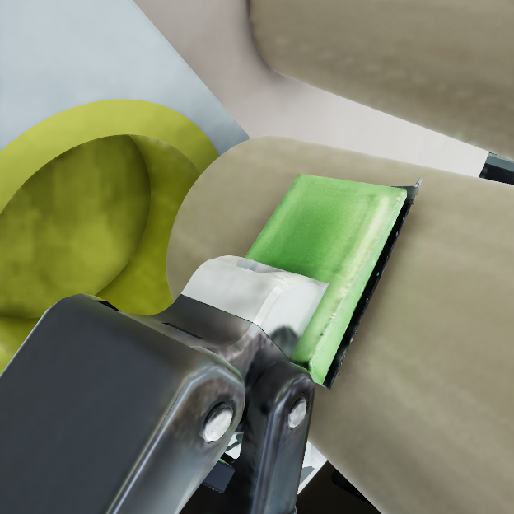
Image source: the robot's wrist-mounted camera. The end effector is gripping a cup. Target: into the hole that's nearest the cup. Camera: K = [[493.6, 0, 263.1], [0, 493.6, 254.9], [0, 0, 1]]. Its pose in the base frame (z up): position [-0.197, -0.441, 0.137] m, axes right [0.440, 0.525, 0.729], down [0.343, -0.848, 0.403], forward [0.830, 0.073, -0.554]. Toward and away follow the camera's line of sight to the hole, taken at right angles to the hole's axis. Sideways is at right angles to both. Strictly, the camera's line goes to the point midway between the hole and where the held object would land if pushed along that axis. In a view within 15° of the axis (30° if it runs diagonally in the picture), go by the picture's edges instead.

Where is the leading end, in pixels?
[252, 238]

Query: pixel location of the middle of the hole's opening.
[116, 261]

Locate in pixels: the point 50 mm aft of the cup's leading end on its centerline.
[381, 307]

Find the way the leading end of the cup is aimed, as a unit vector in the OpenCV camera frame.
[-0.67, -0.37, 0.64]

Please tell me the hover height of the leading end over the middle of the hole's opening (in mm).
13.2 mm

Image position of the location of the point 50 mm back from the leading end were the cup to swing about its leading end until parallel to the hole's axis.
[388, 311]

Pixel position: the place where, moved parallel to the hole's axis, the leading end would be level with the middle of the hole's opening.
[223, 222]

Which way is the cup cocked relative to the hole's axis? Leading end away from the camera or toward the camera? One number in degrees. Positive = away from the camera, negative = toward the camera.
6

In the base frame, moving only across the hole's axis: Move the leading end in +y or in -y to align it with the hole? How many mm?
-y, 27.0 mm

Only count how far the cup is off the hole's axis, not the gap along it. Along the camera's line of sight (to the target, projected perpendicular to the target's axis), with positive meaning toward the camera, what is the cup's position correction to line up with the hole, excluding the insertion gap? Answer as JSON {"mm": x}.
{"mm": 30.7}

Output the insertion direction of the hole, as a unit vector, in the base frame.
[0.00, 0.00, -1.00]

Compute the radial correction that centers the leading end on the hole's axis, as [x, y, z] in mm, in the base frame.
[-30.6, -27.0, 0.0]

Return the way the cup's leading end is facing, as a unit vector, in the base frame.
[0.11, 0.01, -0.99]

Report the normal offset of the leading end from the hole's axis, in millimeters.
40.8 mm

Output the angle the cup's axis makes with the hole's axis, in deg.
6°
